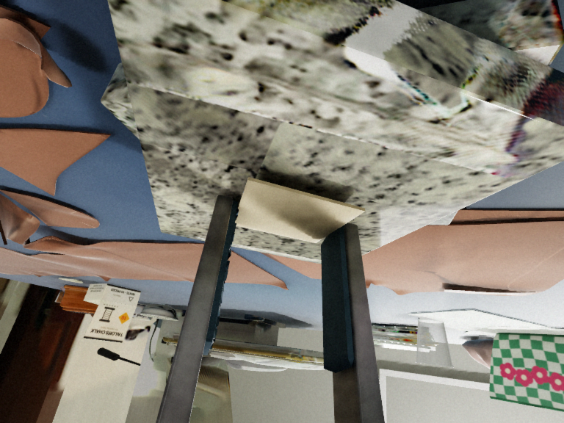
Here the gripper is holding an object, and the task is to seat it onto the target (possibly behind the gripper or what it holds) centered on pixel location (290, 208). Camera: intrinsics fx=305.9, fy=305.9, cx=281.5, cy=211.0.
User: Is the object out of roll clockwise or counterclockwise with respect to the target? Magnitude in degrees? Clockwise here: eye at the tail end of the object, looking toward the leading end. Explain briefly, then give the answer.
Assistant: Across its leading end, its midline runs from (240, 201) to (337, 222)
Matched to the target, that would run from (240, 200) to (336, 222)
So it's rolled about 2° counterclockwise
So: counterclockwise, 2 degrees

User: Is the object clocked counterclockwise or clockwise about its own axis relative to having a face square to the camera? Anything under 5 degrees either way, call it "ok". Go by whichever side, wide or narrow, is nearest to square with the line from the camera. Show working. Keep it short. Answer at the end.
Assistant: Across its leading end, its midline runs from (240, 201) to (337, 222)
Square to the camera, that would run from (240, 205) to (341, 218)
So it's rolled about 13° clockwise
So: clockwise

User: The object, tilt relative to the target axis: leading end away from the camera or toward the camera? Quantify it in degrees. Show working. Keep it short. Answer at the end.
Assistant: Leading end at (290, 212)
10 mm back along its center line: (287, 235)
If it were straight, that would be at (287, 235)
The difference has a component of 0.5 px away from the camera
At about 0.85 px/mm, that's 0.5 / 0.85 = 0.6 mm
Its tail end leans asin(0.6 / 10) = 3° that way, so its leading end points toward the camera
So: toward, 3 degrees

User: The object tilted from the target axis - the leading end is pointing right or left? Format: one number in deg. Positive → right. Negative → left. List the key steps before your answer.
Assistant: Leading end at (290, 212)
10 mm back along its center line: (287, 235)
If it were straight, that would be at (287, 235)
The difference has a component of 0.4 px left
At about 2.55 px/mm, that's 0.4 / 2.55 = 0.2 mm
Its tail end leans asin(0.2 / 10) = 1° that way, so its leading end points right
So: 1
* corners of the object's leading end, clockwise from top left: (250, 173), (368, 201), (316, 236), (233, 219)
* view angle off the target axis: 65 degrees
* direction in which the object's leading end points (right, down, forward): [0.13, -0.93, 0.35]
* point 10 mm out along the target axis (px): (288, 230)
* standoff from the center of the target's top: 2.3 mm
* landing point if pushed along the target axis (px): (291, 206)
